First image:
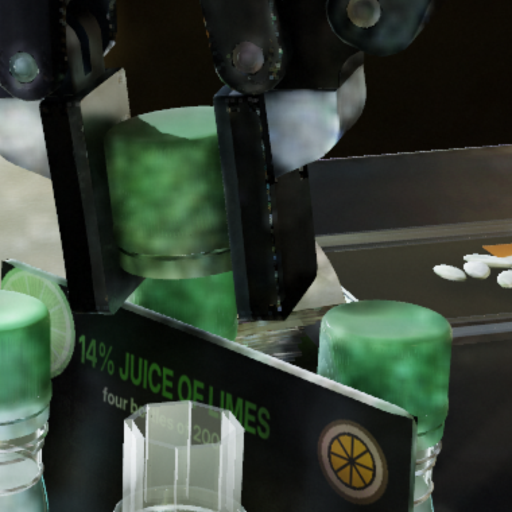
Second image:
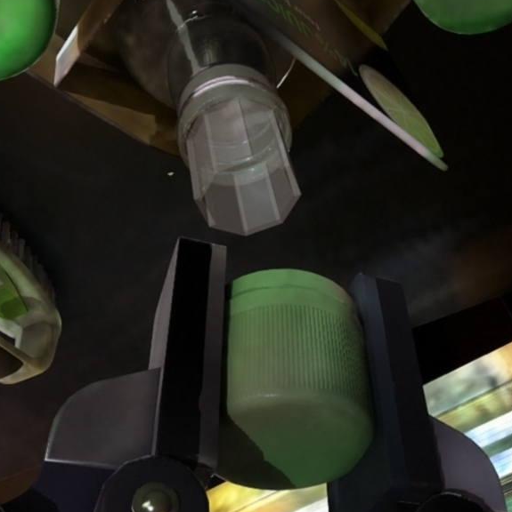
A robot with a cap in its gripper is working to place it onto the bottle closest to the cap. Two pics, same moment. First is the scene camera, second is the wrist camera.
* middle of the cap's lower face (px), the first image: (193, 254)
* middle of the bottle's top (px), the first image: (183, 424)
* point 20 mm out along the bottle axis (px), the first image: (187, 317)
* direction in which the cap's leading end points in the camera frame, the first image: [0.14, 0.95, 0.29]
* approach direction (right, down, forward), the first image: [0.00, 0.94, 0.33]
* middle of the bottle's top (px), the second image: (248, 197)
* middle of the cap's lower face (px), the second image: (279, 322)
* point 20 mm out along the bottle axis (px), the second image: (265, 271)
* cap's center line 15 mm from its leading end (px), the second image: (283, 401)
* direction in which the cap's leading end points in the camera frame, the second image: [-0.06, -0.67, 0.74]
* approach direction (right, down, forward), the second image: [-0.20, -0.68, 0.70]
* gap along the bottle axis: 31.3 mm
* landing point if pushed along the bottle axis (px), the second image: (251, 197)
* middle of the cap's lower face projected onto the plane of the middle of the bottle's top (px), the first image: (187, 424)

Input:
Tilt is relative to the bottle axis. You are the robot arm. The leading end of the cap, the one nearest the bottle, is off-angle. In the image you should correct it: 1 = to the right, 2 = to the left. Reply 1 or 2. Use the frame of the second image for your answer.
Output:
2

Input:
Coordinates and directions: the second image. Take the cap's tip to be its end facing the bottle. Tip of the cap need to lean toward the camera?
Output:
Yes

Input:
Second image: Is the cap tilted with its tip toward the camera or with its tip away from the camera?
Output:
It's tilted 3° with its tip away from the camera.

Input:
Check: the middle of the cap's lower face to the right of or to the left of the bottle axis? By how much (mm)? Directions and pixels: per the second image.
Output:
0.5 mm right

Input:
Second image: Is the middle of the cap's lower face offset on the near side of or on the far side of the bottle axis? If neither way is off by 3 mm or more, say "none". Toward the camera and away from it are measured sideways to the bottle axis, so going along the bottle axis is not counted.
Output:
none
